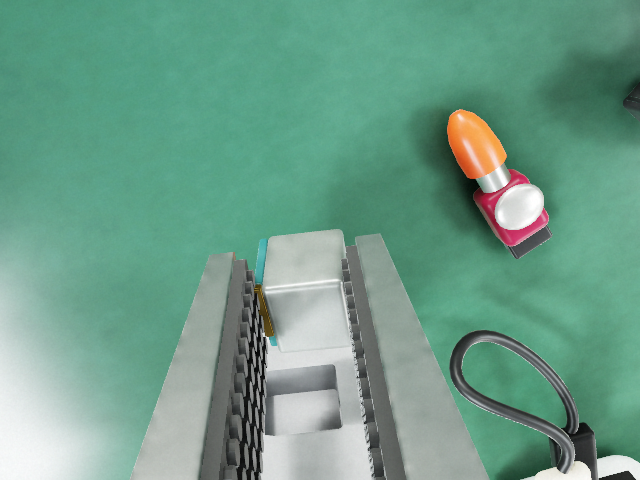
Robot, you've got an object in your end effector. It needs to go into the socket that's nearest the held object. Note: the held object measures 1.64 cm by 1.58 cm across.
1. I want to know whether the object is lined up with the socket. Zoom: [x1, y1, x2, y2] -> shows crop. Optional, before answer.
[200, 190, 490, 480]
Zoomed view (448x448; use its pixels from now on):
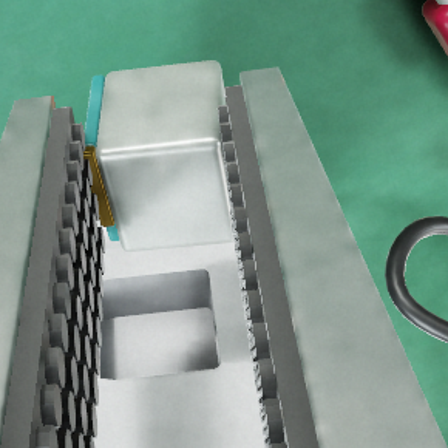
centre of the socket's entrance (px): [153, 322]
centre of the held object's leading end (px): [175, 205]
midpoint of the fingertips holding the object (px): [159, 177]
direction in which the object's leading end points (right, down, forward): [0.15, 0.78, 0.60]
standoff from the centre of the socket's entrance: 30.0 mm
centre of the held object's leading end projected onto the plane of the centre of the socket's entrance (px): [189, 339]
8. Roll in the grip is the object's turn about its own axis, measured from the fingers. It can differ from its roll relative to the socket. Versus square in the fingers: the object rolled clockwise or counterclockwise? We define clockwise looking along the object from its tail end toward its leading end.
clockwise
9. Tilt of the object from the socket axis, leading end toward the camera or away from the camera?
toward
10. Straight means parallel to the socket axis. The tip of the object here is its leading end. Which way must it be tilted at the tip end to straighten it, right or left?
left
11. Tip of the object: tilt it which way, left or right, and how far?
5° to the left
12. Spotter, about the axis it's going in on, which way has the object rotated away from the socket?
Clockwise
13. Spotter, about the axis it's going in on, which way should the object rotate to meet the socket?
Counterclockwise
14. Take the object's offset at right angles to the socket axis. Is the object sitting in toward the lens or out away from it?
in
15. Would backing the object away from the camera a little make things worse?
No
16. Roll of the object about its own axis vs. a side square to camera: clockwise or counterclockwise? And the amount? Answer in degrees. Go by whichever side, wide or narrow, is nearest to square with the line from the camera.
clockwise, 10°
